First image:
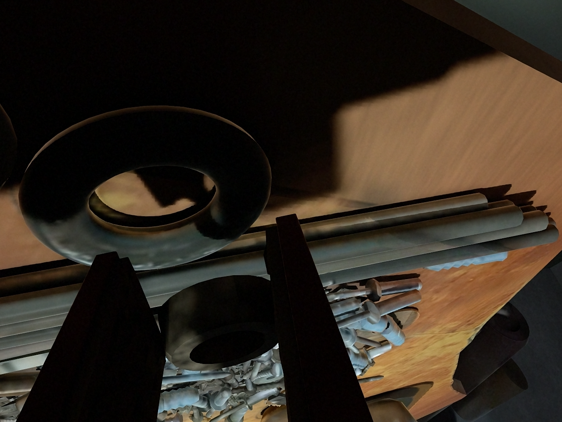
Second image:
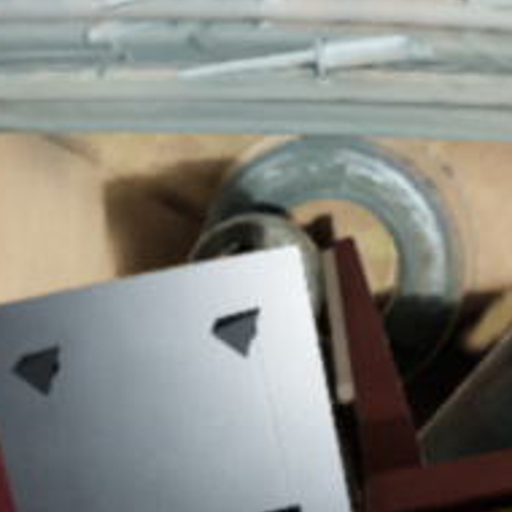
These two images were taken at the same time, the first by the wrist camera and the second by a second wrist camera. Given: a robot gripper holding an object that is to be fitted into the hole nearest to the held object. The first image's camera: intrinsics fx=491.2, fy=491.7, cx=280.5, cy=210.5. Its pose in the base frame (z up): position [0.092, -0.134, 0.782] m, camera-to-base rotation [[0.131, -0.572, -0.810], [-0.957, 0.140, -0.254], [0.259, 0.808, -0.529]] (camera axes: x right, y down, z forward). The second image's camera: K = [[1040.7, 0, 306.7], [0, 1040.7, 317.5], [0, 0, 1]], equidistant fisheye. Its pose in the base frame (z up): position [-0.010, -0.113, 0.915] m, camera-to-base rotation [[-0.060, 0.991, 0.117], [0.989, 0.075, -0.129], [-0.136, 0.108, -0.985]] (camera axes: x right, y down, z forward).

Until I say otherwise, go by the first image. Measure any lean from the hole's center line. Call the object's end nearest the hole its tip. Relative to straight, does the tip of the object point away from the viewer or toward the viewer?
away
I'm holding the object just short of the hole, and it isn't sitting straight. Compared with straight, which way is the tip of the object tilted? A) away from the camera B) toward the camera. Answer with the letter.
A
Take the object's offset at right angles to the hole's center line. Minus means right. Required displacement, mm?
9 mm
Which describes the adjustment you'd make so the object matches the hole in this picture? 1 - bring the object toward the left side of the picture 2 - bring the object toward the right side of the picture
1
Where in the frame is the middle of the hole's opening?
(157, 218)
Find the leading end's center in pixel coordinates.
(219, 306)
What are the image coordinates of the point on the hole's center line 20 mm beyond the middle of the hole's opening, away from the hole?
(170, 304)
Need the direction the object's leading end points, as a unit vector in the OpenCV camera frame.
[-0.26, -0.79, 0.55]
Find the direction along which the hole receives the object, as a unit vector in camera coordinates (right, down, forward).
[-0.26, -0.81, 0.53]
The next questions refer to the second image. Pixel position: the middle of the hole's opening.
(326, 271)
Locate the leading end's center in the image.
(258, 281)
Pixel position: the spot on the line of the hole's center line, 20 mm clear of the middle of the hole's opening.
(312, 278)
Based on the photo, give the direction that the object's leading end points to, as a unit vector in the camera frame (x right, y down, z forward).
[0.14, -0.14, 0.98]
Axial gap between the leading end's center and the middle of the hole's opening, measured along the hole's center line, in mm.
23 mm
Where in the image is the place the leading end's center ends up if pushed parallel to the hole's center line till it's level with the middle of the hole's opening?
(280, 272)
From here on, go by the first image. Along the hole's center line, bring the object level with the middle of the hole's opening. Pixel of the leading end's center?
(199, 209)
